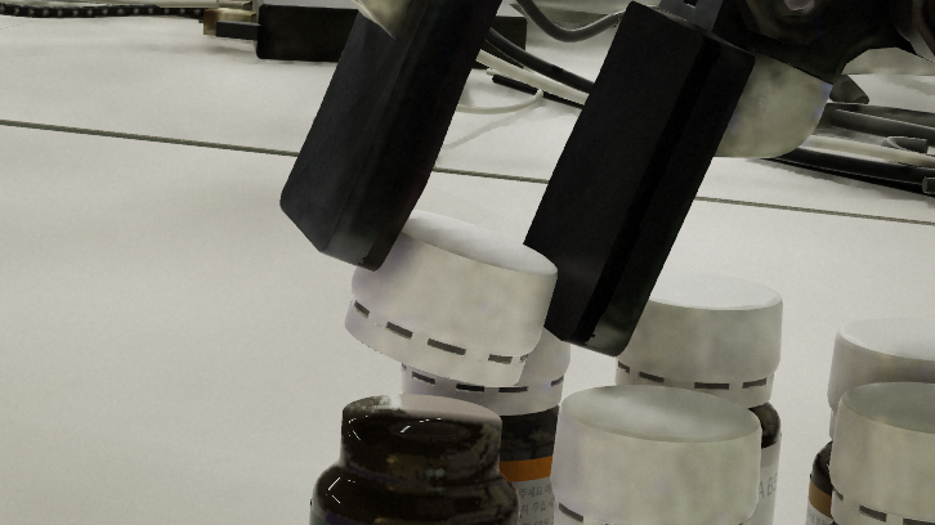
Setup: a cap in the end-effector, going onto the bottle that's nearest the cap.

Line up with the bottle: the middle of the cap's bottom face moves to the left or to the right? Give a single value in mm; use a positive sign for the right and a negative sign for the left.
-0.5

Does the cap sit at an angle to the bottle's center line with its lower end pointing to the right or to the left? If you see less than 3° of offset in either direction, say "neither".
left

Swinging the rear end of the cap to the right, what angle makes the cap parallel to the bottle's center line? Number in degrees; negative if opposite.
-14

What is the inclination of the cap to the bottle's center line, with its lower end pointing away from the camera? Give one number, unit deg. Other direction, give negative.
-1

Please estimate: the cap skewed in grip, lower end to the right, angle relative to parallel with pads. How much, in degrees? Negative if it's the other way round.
5

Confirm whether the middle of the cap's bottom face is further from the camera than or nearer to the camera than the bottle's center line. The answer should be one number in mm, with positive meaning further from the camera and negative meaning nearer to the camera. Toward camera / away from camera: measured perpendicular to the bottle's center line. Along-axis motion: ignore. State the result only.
-2.3

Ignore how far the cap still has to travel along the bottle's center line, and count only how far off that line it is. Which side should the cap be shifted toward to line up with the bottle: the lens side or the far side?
the far side

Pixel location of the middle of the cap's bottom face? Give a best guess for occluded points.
(431, 351)

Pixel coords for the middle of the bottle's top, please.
(422, 416)

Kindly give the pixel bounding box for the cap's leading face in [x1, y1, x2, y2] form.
[343, 317, 518, 387]

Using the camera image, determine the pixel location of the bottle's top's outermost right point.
(503, 422)

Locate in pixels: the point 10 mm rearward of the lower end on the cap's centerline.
(459, 268)

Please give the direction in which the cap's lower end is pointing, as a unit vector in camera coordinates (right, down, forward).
[-0.31, 0.94, 0.15]

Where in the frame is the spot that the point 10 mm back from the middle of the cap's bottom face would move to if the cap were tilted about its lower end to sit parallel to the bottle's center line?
(437, 264)
